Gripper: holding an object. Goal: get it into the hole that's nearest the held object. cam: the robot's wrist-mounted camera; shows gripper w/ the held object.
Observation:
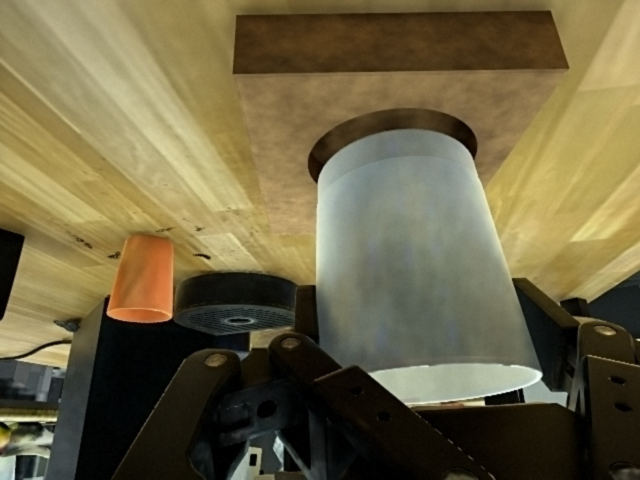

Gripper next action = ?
Swing the object's rear end 5.0° away from the camera, pivoting on its leading end. Move the object 4 mm towards the camera. Then guide it straight in.
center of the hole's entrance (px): (390, 163)
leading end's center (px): (393, 180)
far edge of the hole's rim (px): (394, 201)
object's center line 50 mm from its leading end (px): (410, 292)
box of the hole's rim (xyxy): [307, 108, 477, 202]
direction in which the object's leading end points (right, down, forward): [-0.04, -0.88, 0.47]
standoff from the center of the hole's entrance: 6 mm
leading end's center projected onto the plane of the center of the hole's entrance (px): (392, 168)
